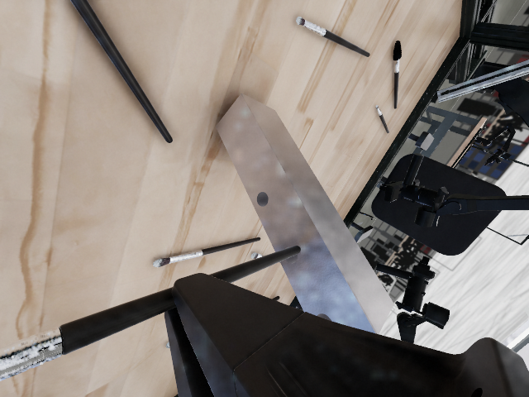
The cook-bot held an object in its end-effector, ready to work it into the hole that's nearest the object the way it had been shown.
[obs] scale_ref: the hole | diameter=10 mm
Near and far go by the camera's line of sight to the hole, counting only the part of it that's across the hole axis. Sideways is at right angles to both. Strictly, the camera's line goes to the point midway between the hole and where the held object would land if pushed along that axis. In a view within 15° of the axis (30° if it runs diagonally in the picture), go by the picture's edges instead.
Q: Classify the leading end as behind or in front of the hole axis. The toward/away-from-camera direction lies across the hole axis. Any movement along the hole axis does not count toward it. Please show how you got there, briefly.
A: Leading end at (298, 248), hole at (290, 255)
Gap along the axis ≈ 3.0 mm
Pushed straight in, it lands at (301, 247)
Its miss has a component of 12.8 px toward the viewer
Scale that way ≈ 1.39 px/mm
Offset = 12.8 / 1.39 = 9.2 mm
=> in front
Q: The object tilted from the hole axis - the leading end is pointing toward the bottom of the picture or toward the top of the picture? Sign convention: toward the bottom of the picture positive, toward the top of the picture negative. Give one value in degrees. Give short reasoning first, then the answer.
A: Leading end at (298, 248)
50 mm back along its center line: (237, 272)
If it were straight, that would be at (237, 270)
The difference has a component of 2.4 px toward the bottom of the picture
At about 2.51 px/mm, that's 2.4 / 2.51 = 1.0 mm
Its back end leans asin(1.0 / 50) = 1° that way, so its leading end points toward the top of the picture
=> -1
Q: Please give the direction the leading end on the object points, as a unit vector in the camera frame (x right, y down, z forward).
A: [0.62, -0.02, 0.78]
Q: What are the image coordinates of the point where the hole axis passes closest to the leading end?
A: (287, 256)
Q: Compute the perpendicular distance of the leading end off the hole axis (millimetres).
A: 9.4
